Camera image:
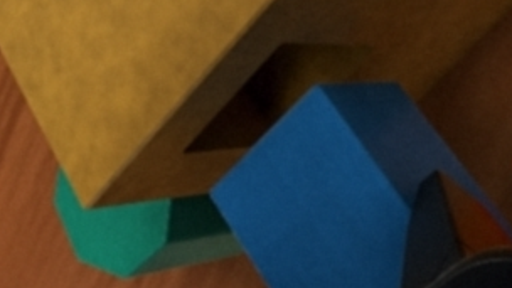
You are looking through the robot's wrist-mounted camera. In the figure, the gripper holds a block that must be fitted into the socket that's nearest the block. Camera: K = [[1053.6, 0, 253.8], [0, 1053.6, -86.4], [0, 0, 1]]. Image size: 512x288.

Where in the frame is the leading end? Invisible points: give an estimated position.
(305, 133)
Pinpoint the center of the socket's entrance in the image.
(282, 97)
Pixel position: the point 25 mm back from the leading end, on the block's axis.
(392, 255)
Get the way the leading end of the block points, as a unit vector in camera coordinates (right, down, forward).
[-0.54, -0.70, 0.46]
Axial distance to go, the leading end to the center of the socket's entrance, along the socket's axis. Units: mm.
9 mm
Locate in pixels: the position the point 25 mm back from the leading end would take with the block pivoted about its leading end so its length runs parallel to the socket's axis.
(388, 256)
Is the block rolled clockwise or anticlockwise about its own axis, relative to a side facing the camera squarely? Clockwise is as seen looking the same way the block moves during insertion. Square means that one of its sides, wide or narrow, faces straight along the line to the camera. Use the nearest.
Anticlockwise
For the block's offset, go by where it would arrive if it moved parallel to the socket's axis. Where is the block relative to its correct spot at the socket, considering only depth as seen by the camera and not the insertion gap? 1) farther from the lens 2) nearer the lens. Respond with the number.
2
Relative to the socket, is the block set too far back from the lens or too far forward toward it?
Too far forward toward the lens, 2 mm.
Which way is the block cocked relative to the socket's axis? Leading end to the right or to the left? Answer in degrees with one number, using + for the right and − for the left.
-1.2
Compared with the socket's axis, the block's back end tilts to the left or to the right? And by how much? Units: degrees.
Right, 1.2°
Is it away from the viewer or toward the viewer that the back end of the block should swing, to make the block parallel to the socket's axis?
Toward
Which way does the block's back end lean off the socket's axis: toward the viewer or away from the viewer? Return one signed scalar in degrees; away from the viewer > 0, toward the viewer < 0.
2.9
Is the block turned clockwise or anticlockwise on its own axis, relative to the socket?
Clockwise
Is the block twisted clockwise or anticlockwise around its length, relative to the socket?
Clockwise
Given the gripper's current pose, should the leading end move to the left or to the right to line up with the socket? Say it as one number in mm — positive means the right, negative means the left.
0
